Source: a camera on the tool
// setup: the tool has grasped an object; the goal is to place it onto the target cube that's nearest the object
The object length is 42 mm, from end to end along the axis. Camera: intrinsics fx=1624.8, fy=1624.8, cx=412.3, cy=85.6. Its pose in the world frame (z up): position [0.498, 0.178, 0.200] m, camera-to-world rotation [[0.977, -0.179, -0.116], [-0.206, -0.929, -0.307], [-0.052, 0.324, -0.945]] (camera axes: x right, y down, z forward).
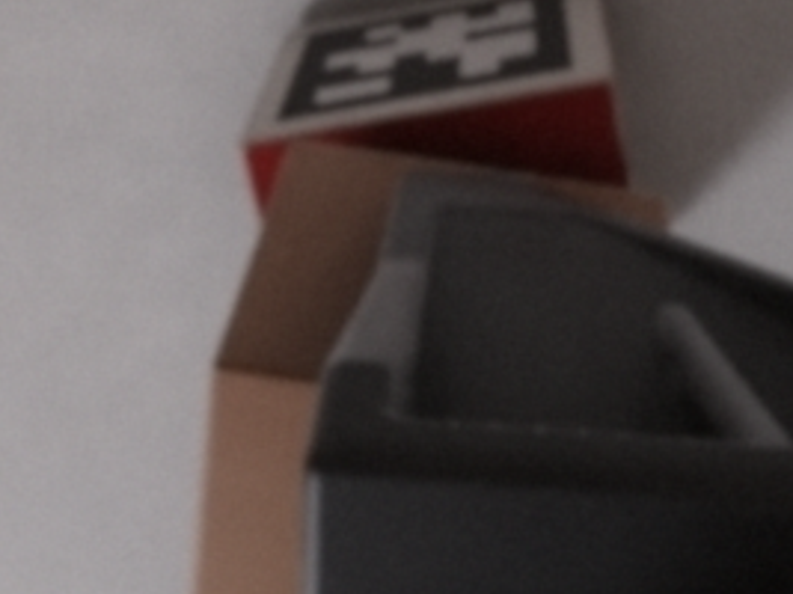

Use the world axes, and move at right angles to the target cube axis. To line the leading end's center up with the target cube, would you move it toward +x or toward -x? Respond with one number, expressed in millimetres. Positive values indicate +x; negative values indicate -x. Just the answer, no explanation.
+1.1

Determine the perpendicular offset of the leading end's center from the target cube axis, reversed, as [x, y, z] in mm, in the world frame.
[1.1, 3.6, 0.0]

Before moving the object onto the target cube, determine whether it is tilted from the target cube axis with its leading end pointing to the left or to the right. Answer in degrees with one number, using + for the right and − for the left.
+2

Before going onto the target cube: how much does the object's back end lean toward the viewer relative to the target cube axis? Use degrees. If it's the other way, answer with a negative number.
-4

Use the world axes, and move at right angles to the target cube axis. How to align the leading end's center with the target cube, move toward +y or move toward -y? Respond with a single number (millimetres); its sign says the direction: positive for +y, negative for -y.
+3.6

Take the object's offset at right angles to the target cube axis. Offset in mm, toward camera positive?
-3.7 mm

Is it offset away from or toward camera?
Away

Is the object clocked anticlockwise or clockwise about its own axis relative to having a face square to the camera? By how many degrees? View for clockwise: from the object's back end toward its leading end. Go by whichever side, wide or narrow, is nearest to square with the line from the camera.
clockwise, 3 degrees

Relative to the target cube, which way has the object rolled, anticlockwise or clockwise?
clockwise

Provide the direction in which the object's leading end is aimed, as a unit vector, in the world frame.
[0.04, 0.07, -1.00]
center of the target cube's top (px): (460, 283)
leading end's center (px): (455, 325)
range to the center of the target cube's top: 17.5 cm
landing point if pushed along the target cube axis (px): (456, 314)
